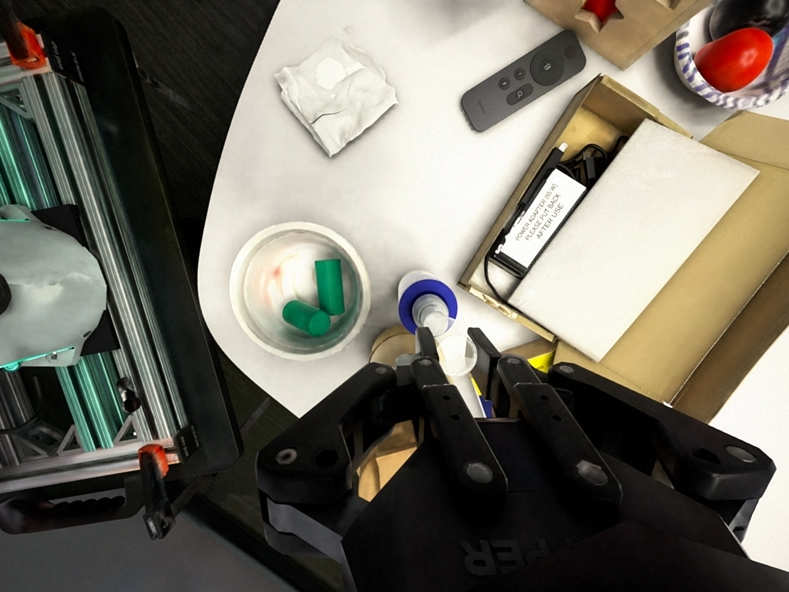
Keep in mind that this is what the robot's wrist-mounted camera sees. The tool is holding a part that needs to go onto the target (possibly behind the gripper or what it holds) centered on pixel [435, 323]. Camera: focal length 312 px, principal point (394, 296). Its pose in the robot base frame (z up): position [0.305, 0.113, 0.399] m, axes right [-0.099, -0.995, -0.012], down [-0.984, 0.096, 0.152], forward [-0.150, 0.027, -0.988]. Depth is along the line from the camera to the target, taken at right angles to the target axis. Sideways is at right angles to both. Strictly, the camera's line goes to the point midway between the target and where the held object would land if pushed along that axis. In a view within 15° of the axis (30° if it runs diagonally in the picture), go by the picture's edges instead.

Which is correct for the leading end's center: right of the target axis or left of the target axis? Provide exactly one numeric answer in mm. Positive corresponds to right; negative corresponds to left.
0

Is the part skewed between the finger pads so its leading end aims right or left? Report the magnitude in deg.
0°

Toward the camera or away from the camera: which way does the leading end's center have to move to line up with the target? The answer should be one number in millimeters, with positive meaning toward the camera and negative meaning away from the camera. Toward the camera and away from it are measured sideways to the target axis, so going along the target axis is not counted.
2

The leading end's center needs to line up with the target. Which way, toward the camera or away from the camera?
toward

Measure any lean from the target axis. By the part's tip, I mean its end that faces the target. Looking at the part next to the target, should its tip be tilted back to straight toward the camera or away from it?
Its tip should be tilted back toward the camera.

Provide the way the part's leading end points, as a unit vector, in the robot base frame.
[-0.05, 0.04, -1.00]

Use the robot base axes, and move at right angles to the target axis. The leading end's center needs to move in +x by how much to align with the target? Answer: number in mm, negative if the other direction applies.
2

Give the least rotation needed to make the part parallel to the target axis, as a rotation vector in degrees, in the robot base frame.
[-2, -3, 0]
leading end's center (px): (443, 339)
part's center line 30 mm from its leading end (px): (454, 354)
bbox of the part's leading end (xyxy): [420, 316, 466, 362]
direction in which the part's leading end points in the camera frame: [-0.02, -0.10, 0.99]
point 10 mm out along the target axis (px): (437, 327)
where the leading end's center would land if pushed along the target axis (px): (436, 326)
